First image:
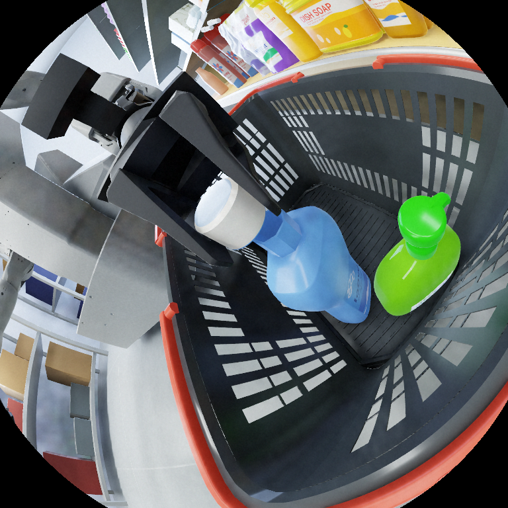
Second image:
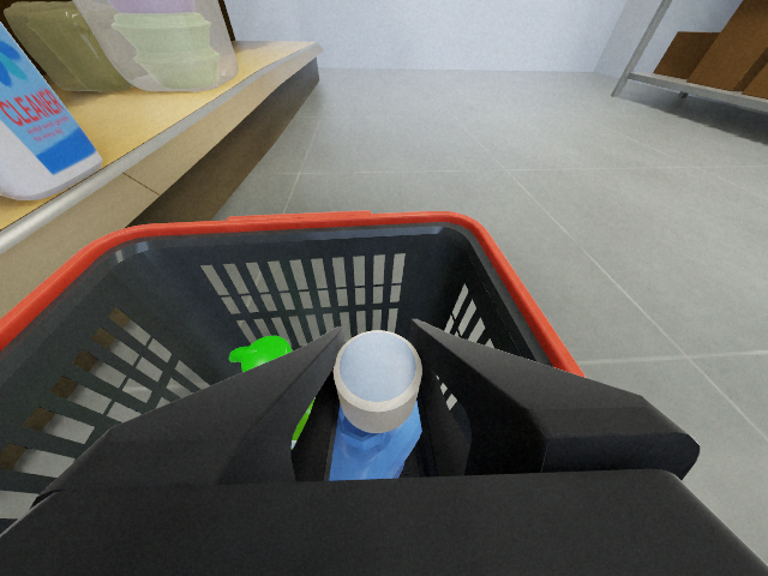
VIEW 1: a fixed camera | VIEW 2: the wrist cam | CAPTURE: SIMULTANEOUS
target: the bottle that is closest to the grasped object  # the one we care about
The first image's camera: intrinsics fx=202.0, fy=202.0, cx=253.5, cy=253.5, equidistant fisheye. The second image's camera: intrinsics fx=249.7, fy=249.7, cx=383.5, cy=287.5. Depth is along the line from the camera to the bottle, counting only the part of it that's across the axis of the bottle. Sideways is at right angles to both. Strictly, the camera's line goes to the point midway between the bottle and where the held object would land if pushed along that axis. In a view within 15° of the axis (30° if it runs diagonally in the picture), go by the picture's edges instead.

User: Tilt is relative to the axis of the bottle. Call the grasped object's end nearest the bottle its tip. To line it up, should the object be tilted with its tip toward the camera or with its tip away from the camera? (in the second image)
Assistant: Tilt it 4° with its tip away from the camera.
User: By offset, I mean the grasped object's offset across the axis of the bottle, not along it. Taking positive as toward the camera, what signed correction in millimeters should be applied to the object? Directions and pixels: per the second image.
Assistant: +1.1 mm
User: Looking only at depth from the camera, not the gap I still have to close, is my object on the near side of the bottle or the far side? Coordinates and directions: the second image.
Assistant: It's on the far side.
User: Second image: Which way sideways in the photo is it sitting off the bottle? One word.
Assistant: right
